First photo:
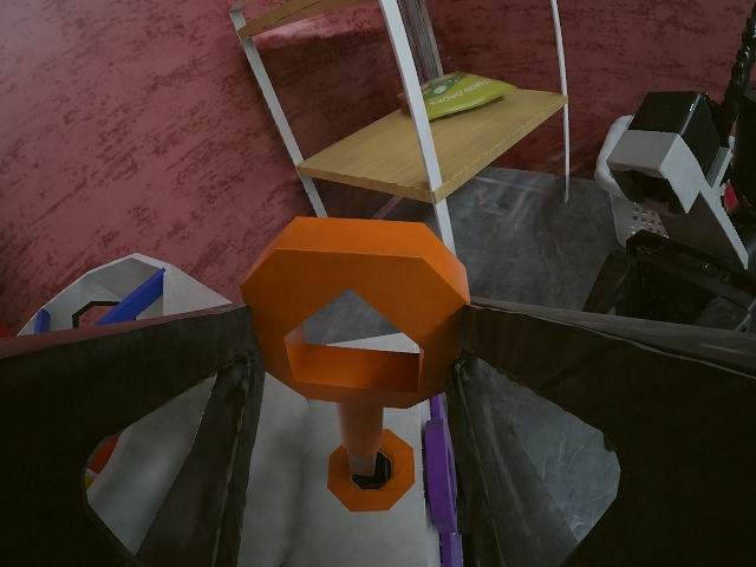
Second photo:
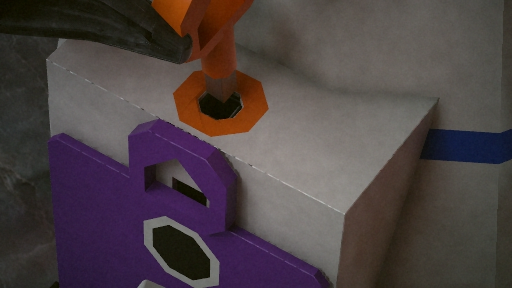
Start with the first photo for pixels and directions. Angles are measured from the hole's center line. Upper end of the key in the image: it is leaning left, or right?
right
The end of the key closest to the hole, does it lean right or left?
It leans left.
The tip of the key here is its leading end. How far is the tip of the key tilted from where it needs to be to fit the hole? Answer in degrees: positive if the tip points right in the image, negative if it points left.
-15°
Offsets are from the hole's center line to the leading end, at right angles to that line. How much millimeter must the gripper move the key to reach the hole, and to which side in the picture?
1.6 mm to the right
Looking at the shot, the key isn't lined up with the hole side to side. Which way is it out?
Left
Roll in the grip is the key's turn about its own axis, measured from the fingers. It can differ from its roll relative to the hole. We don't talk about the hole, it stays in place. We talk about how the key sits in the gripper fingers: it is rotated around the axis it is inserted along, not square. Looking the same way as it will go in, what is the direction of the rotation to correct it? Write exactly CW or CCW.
CCW
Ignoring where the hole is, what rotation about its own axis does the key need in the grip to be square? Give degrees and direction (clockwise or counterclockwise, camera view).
9° counterclockwise
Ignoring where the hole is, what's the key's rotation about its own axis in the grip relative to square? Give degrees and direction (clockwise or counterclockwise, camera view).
9° clockwise
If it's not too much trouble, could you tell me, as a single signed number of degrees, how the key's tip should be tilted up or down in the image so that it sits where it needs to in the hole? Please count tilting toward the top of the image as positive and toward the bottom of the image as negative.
+5°
